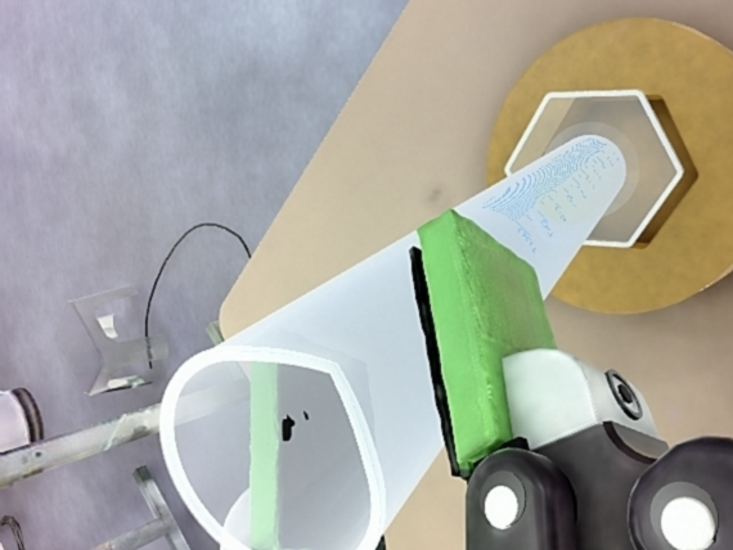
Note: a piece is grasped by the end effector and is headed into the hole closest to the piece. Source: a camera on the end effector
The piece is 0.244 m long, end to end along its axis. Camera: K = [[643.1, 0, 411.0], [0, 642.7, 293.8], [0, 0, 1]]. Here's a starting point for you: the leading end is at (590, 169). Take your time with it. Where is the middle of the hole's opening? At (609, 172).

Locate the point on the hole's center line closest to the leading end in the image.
(593, 172)

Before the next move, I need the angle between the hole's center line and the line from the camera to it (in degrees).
21 deg

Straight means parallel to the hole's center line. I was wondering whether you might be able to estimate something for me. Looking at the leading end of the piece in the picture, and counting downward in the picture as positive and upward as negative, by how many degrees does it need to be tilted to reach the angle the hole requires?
+9°

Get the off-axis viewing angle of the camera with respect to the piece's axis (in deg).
12 deg

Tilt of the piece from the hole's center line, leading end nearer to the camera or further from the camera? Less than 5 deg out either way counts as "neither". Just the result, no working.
further

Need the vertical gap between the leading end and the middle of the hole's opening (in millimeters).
20.2 mm

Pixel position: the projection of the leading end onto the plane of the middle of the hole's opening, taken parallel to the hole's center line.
(607, 169)

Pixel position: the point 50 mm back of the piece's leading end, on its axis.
(568, 190)

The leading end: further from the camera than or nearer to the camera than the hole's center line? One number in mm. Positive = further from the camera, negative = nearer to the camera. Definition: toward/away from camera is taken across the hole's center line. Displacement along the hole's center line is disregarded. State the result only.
1.3

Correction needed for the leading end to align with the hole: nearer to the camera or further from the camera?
nearer

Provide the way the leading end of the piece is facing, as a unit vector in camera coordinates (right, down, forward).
[0.40, -0.32, 0.86]
